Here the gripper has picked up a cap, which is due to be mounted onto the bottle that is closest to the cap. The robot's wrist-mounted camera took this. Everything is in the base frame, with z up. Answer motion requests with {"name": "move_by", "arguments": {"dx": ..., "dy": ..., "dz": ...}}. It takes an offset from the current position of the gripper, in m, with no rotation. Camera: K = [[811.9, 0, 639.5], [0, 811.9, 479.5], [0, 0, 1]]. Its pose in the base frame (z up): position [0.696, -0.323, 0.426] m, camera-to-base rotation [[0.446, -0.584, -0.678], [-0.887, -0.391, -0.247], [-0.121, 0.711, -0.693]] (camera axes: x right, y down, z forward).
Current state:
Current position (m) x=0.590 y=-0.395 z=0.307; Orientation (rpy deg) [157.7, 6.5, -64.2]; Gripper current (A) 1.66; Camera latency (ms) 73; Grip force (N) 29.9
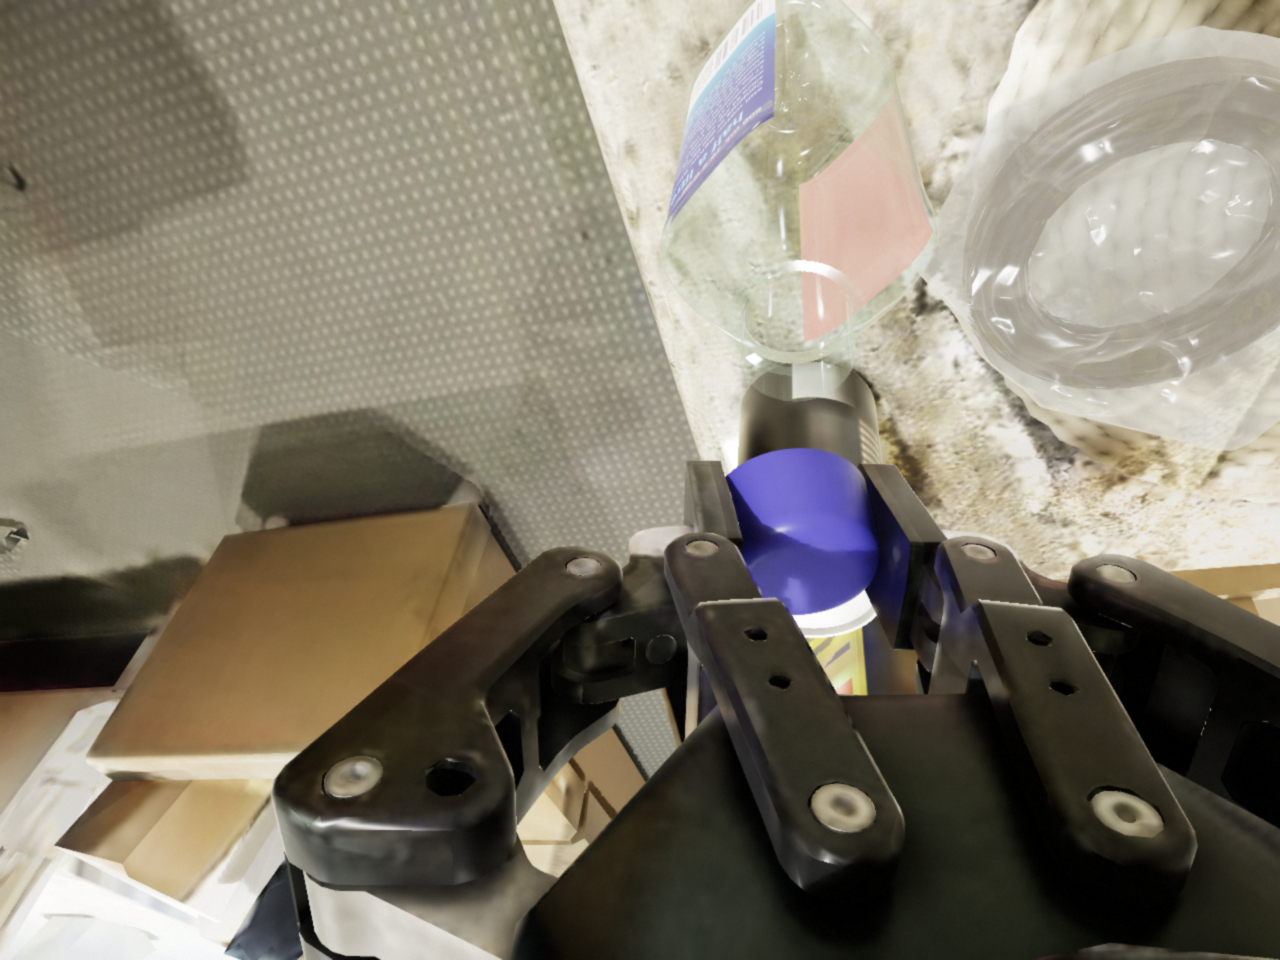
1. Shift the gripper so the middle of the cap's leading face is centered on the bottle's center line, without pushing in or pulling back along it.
{"name": "move_by", "arguments": {"dx": 0.010, "dy": 0.005, "dz": 0.000}}
